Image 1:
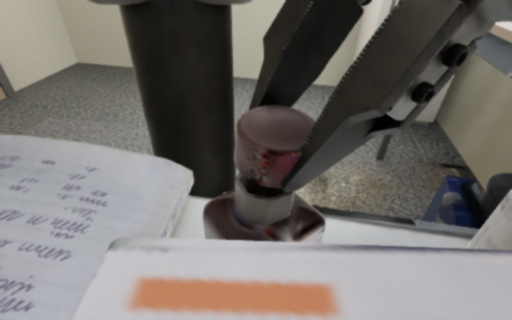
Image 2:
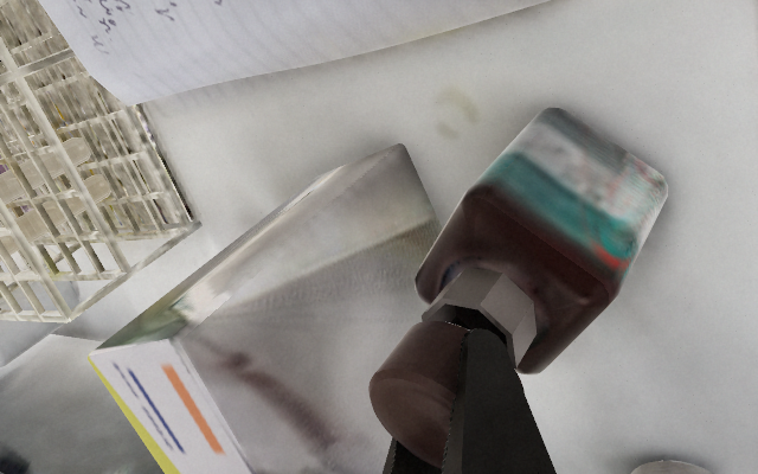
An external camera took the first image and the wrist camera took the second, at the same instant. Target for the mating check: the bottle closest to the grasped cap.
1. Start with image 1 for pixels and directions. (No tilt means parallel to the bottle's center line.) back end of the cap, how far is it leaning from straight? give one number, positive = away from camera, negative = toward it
-4°
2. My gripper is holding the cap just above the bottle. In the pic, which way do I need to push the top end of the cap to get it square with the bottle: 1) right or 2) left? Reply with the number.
2
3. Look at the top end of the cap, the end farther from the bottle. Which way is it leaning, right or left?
Right
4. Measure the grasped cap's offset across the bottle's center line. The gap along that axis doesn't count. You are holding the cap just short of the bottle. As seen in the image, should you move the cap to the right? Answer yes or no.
No
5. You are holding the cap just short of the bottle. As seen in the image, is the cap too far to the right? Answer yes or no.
Yes
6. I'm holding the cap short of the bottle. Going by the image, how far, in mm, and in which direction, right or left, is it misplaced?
2.0 mm, right
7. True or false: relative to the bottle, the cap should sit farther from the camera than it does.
False
